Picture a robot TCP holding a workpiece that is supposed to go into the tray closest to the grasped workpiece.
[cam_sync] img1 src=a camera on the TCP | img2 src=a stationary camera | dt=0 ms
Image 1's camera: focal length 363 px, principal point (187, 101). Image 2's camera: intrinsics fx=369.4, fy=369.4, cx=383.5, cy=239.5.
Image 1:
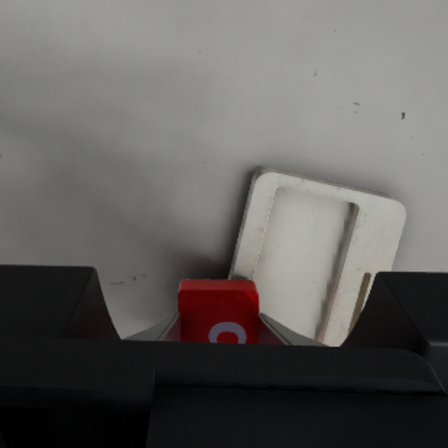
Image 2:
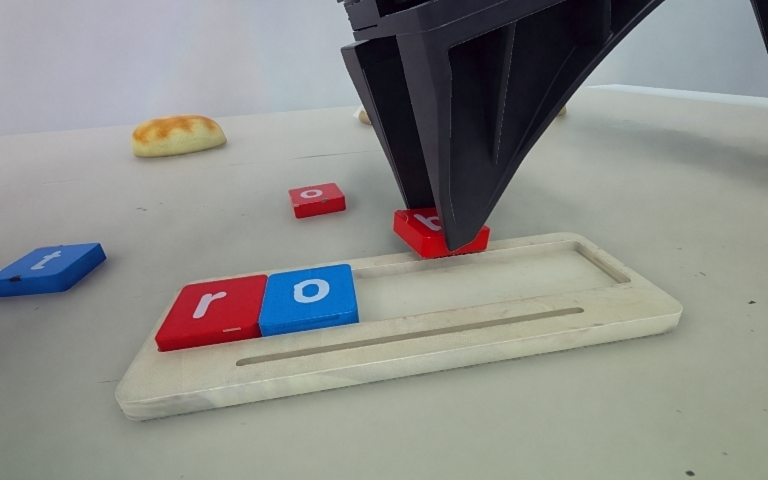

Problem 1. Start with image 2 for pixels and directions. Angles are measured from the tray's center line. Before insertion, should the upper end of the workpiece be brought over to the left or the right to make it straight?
left
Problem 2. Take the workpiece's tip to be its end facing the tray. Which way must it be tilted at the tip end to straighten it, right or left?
right
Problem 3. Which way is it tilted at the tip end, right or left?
left
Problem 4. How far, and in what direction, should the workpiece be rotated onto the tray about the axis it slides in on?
14 degrees clockwise
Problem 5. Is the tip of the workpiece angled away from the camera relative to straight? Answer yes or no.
no
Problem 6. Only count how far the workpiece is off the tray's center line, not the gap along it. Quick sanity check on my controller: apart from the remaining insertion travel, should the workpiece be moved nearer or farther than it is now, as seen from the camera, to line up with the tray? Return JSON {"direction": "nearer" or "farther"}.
{"direction": "nearer"}
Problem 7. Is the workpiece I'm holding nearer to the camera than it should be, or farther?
It's farther than it should be.
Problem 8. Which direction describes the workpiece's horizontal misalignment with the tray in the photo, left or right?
Left
